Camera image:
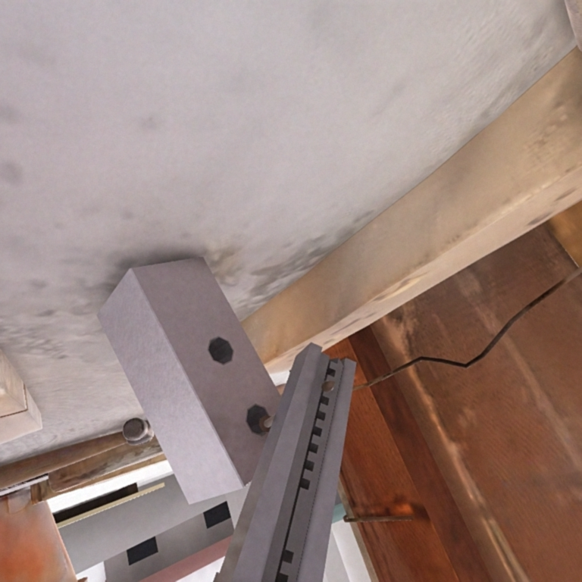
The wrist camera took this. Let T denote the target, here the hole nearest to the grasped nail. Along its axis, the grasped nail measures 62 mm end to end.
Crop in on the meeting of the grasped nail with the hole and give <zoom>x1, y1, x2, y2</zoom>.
<zoom>210, 380, 310, 480</zoom>
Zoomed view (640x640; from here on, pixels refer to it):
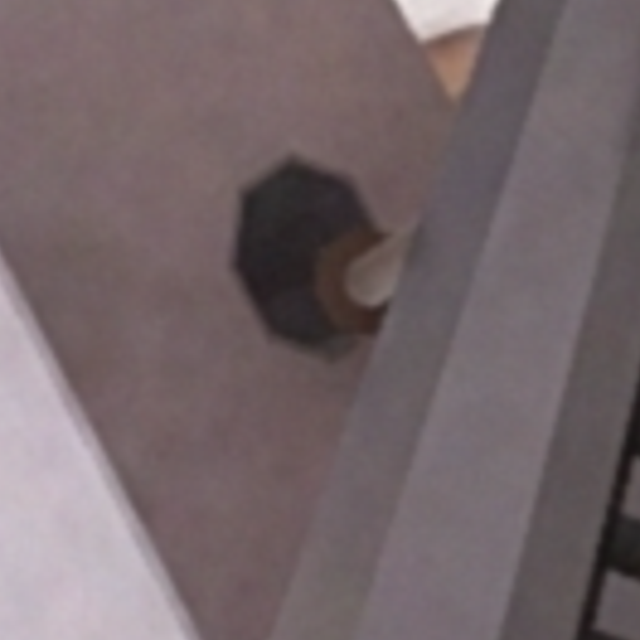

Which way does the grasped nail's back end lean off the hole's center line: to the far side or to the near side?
near side

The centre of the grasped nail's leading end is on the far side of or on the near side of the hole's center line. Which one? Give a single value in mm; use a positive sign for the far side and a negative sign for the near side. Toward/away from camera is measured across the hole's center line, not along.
+0.1

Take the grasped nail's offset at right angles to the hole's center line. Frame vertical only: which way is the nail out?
Toward the bottom
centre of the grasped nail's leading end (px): (361, 284)
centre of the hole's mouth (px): (311, 255)
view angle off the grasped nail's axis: 19°
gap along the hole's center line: 3.4 mm
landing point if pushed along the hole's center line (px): (329, 299)
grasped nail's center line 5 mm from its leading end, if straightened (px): (411, 261)
